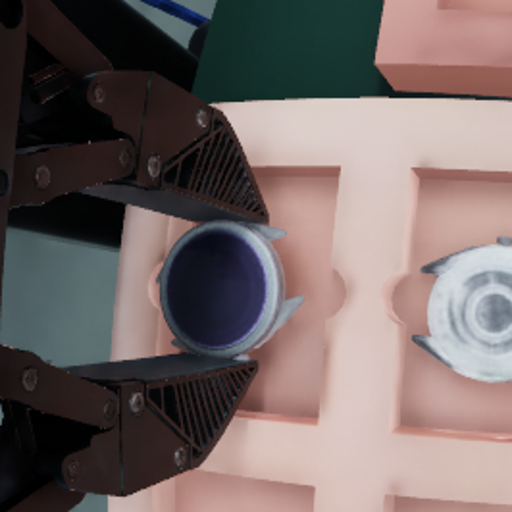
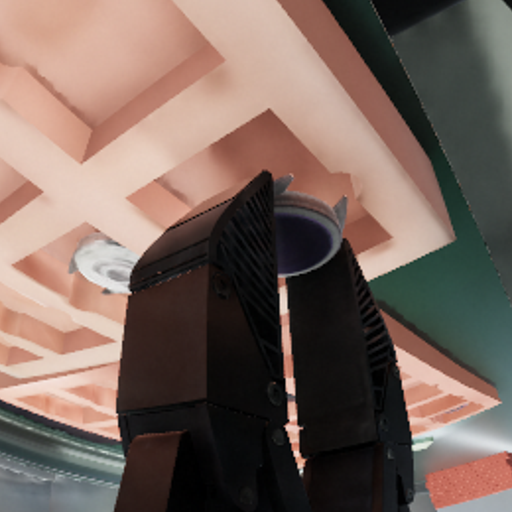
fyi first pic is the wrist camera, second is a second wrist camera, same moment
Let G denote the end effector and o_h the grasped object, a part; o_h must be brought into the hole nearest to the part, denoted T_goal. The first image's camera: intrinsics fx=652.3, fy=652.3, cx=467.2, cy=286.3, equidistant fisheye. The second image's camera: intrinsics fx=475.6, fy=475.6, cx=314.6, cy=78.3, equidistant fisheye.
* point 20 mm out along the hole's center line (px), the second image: [271, 272]
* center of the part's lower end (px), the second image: [276, 223]
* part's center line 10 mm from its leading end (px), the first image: [214, 288]
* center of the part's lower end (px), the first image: [229, 290]
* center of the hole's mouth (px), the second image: [268, 222]

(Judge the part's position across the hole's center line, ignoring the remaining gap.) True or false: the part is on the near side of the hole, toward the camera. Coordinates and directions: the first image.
False

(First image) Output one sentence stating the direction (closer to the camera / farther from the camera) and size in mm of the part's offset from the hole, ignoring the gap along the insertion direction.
The part is 3 mm farther from the camera.
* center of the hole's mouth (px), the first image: [240, 291]

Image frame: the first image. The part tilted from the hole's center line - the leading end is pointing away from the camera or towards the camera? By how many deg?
0°

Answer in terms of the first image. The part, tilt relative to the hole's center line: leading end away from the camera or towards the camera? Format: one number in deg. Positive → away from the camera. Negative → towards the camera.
0
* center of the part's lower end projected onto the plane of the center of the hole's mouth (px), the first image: [231, 290]
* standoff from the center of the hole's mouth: 2 mm
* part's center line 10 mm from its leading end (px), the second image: [278, 247]
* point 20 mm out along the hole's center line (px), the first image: [210, 288]
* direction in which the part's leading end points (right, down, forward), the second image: [-0.11, -0.58, 0.81]
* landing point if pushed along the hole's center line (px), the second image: [276, 219]
